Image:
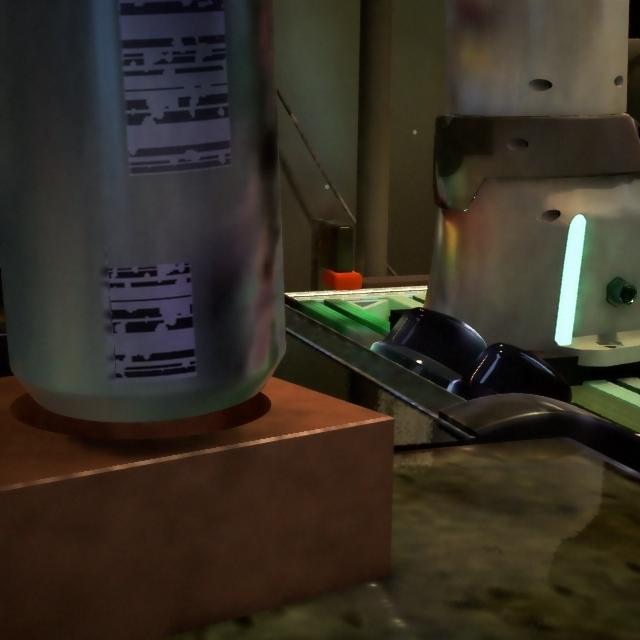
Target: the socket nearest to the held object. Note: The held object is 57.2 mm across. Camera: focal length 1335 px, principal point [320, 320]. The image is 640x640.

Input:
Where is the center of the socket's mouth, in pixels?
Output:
[142, 403]

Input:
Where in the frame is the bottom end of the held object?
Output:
[151, 384]

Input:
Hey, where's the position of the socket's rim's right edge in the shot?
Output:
[271, 401]

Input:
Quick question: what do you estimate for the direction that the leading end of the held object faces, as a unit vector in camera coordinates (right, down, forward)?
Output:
[0.03, 0.97, 0.26]

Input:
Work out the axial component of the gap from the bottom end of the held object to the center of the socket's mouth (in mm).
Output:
10.1 mm

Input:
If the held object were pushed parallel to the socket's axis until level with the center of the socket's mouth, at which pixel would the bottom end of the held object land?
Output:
[152, 431]

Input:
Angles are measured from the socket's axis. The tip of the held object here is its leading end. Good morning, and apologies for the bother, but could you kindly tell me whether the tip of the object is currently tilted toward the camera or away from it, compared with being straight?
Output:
Away

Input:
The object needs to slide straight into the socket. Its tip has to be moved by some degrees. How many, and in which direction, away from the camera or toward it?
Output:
4 degrees, toward the camera.

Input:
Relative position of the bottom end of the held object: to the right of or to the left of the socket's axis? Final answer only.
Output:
Right

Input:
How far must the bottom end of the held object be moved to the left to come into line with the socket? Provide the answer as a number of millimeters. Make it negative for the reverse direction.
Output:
+2.1

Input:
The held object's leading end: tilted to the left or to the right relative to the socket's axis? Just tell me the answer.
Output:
Right

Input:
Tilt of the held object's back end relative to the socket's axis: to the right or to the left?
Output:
Left

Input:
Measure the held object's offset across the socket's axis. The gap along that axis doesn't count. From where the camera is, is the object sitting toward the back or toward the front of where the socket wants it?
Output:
front
